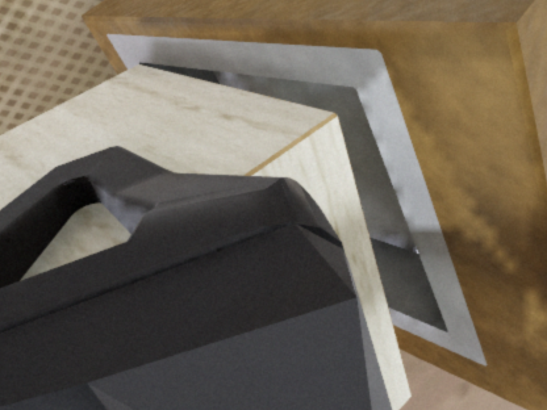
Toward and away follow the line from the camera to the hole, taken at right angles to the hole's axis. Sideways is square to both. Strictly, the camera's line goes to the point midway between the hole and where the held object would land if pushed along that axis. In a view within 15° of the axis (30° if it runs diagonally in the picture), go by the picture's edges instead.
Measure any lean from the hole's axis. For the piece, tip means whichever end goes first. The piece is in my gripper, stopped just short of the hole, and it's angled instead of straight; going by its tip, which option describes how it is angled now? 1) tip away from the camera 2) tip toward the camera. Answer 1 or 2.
1
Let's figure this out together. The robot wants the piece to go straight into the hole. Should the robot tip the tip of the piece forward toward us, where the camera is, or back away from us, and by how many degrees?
Forward toward us, 1.6 degrees.
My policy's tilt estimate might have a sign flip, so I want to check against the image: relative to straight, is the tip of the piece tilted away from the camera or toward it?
The tip is tilted away from the camera.
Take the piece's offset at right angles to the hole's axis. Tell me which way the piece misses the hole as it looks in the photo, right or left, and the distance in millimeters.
Right, 1 millimeter
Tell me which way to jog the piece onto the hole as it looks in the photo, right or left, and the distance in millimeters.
Left, 1 millimeter
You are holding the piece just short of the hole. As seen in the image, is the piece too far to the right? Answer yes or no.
Yes
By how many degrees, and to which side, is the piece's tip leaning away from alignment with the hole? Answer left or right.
9.8 degrees, right
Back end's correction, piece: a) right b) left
a
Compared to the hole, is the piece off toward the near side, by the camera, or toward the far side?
Toward the near side, 6 mm.
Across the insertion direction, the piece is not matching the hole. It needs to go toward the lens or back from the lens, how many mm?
Back from the lens, 6 mm.
